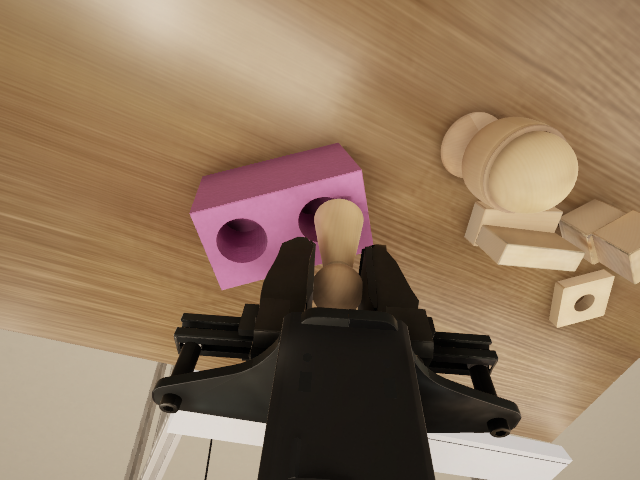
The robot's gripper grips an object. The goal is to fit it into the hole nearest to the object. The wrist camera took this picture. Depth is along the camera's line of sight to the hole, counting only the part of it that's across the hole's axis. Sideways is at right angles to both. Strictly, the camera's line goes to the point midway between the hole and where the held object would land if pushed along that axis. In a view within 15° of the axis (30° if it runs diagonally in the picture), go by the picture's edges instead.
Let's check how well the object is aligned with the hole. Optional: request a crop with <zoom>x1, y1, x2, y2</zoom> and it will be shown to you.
<zoom>240, 140, 420, 320</zoom>
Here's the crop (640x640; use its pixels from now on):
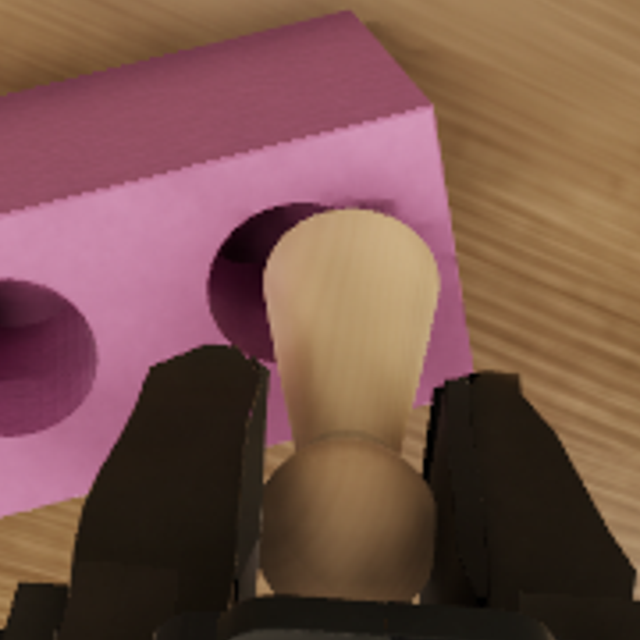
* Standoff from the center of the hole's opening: 4.4 mm
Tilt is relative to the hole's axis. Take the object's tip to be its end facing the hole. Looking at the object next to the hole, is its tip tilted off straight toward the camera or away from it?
Its tip is tilted off toward the camera.
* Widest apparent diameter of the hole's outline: 177 px
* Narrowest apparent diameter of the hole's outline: 158 px
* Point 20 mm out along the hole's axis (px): [321, 350]
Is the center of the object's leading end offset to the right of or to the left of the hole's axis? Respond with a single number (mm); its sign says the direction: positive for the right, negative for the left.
7.2
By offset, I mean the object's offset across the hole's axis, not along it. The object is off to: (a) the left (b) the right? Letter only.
b
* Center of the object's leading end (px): [351, 284]
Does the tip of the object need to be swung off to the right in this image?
No.
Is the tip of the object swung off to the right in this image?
Yes.
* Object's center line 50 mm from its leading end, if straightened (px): [447, 480]
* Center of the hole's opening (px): [295, 285]
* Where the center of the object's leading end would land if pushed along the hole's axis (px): [344, 271]
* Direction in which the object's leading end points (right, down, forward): [0.05, -0.58, 0.81]
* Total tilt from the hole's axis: 14°
